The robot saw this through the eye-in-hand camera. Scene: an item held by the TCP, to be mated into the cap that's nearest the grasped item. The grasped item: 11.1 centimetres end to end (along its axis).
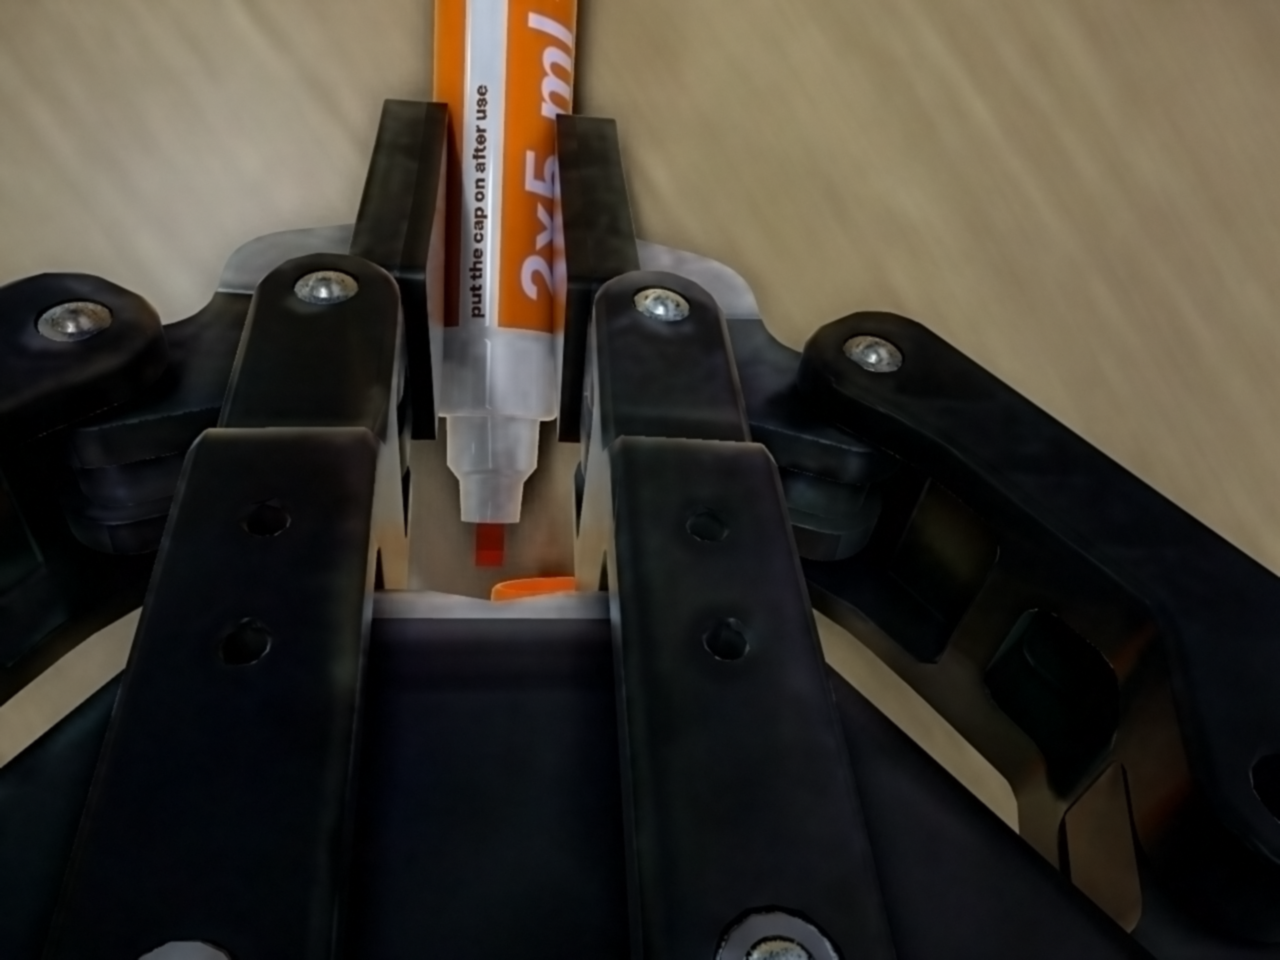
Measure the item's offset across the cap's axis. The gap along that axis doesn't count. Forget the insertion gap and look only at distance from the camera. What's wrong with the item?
Too far from the camera.
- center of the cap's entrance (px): (551, 584)
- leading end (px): (488, 567)
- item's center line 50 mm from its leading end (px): (501, 173)
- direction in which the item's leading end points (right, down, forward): [-0.04, 1.00, 0.02]
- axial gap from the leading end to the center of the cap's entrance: 2.3 mm
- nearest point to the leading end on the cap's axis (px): (551, 566)
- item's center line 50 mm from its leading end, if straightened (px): (480, 173)
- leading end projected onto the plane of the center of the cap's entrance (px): (489, 585)
